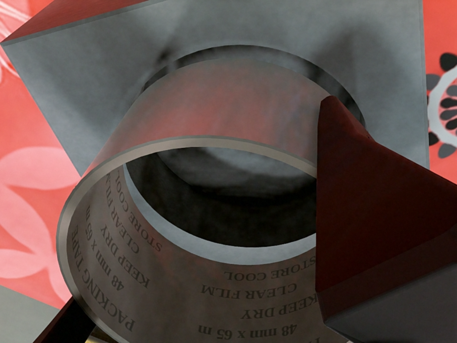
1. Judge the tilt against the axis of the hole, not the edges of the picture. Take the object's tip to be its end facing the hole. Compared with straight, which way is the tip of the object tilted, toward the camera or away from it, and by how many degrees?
Away from the camera, 4°

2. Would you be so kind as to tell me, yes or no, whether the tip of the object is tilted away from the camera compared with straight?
Yes

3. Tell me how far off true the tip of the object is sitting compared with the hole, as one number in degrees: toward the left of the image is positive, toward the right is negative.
-2°

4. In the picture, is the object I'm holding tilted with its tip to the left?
No

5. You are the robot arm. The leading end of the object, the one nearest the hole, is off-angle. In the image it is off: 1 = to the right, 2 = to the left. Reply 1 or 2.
1

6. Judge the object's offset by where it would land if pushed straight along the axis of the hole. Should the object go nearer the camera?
Yes

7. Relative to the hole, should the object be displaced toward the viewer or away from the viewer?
Toward the viewer

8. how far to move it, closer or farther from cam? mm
closer, 1 mm

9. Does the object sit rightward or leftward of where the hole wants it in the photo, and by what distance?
Leftward, 1 mm

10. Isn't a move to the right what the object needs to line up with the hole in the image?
Yes
